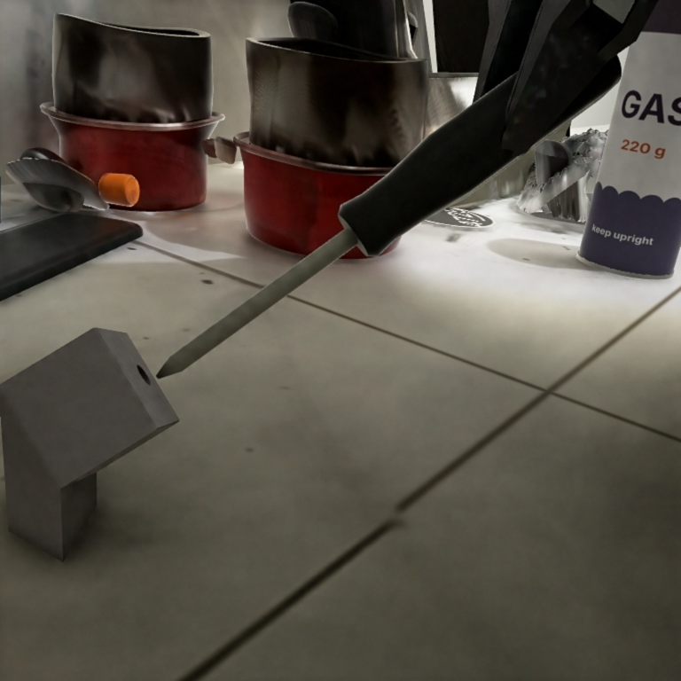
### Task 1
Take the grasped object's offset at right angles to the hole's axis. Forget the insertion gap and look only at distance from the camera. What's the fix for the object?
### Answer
Move it away from the camera.
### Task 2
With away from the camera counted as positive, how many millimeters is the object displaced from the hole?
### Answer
-2.1 mm
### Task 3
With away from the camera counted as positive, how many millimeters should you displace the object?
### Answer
2.1 mm
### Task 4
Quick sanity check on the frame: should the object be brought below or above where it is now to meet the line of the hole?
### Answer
Above
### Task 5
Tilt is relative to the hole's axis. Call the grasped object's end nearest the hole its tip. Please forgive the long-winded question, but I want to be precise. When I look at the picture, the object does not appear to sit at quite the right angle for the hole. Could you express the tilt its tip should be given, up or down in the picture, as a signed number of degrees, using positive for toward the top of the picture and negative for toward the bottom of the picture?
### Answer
+5°
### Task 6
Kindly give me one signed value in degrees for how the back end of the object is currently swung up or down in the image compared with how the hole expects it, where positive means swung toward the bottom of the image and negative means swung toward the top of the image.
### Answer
-5°
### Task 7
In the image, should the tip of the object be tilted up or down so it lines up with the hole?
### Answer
up
